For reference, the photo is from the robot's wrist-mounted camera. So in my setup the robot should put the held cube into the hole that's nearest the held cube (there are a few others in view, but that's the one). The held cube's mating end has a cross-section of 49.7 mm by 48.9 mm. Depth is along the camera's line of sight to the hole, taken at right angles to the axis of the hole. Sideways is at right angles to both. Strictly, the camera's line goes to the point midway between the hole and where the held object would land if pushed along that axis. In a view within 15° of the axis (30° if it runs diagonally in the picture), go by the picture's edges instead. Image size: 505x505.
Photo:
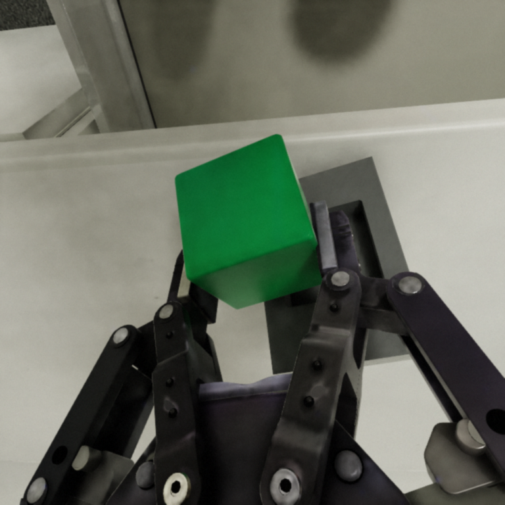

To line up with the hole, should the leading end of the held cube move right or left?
Right
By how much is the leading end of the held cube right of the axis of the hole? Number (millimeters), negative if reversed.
-23.0
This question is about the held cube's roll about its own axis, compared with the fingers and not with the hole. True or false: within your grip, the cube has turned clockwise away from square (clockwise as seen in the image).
False
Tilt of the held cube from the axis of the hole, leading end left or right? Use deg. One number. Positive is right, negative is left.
-1
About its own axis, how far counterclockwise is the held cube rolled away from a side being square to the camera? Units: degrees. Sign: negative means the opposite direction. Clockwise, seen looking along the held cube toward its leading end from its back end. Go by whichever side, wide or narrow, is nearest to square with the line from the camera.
-20
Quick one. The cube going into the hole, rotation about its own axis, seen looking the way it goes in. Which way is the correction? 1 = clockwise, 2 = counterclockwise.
1
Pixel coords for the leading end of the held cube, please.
(271, 251)
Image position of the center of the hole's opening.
(324, 252)
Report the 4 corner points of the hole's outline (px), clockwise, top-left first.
(273, 223), (361, 198), (387, 287), (286, 308)
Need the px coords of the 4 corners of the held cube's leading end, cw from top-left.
(220, 226), (304, 195), (333, 281), (235, 311)
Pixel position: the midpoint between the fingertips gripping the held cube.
(262, 228)
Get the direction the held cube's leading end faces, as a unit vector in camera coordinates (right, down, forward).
[0.33, 0.38, 0.87]
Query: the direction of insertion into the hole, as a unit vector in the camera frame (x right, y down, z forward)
[0.35, 0.37, 0.86]
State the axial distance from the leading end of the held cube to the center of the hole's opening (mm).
17.2 mm
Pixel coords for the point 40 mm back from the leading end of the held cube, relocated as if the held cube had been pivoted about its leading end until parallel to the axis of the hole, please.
(241, 214)
